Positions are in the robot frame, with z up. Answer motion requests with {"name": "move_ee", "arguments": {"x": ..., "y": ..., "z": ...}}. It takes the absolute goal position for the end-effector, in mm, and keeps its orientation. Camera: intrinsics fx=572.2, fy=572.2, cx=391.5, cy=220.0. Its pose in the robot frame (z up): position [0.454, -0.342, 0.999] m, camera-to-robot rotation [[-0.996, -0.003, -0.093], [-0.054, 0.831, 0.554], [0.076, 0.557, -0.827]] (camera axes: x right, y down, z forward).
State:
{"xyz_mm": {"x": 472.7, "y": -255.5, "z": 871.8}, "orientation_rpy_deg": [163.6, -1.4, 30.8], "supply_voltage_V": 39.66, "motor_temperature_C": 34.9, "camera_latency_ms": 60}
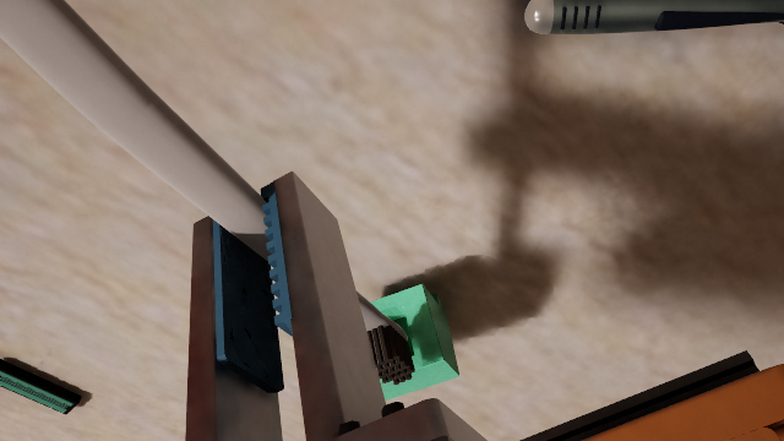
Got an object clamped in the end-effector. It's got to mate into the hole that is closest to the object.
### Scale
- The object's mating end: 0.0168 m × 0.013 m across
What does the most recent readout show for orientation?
[163.6, -1.4, 30.8]
